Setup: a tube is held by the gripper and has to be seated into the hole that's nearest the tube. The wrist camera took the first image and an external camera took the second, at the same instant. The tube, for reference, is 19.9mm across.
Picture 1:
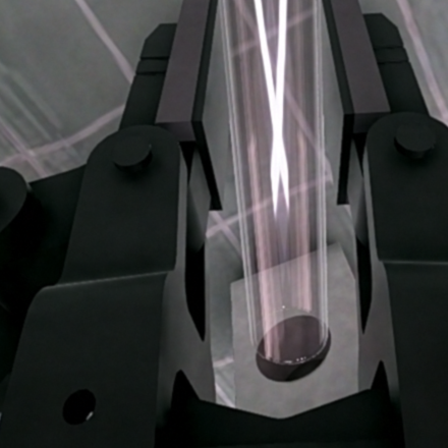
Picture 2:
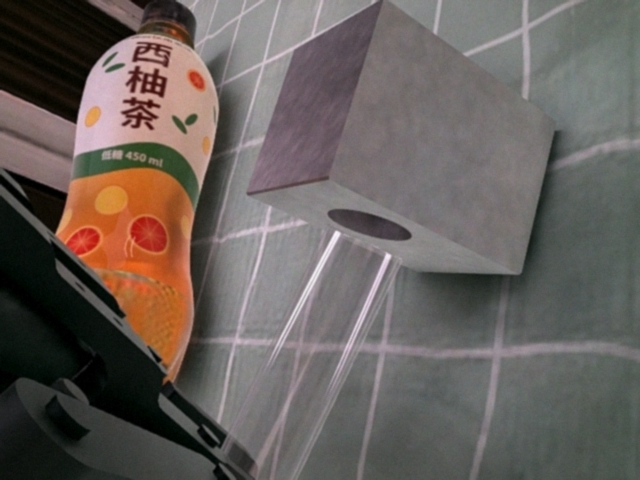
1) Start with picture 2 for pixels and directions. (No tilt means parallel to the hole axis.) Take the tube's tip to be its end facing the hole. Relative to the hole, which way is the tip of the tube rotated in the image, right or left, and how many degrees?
Right, 9 degrees
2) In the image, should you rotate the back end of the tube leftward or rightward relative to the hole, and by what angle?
Rightward, 9°
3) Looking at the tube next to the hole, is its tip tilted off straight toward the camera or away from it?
Its tip is tilted off toward the camera.
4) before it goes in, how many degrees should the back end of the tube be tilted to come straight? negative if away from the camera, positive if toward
+14°
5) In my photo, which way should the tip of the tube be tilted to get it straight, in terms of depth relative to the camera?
Away from the camera
